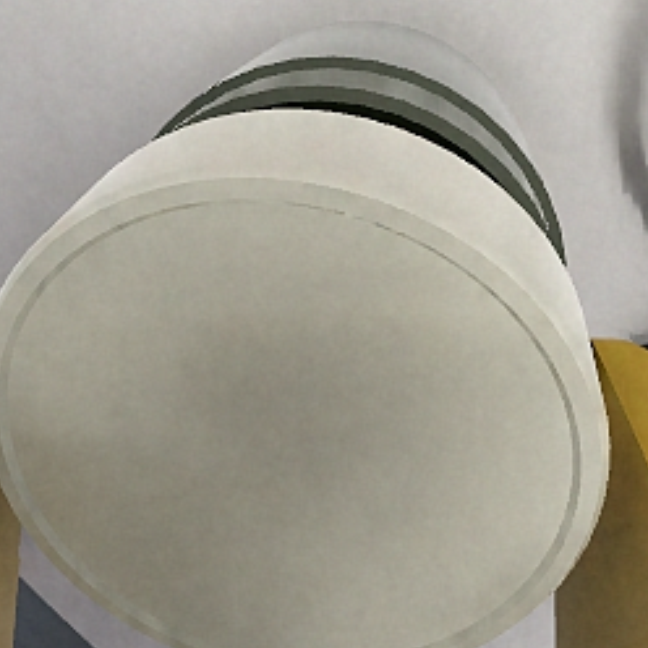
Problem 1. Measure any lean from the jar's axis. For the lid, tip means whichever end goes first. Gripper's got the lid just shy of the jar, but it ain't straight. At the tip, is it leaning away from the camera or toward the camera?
Toward

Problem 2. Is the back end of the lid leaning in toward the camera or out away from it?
away

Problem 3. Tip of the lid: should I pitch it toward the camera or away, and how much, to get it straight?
Away, 5.2°

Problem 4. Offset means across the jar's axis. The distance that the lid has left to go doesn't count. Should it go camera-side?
Yes.

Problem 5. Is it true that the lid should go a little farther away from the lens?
No

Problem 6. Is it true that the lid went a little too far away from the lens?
Yes
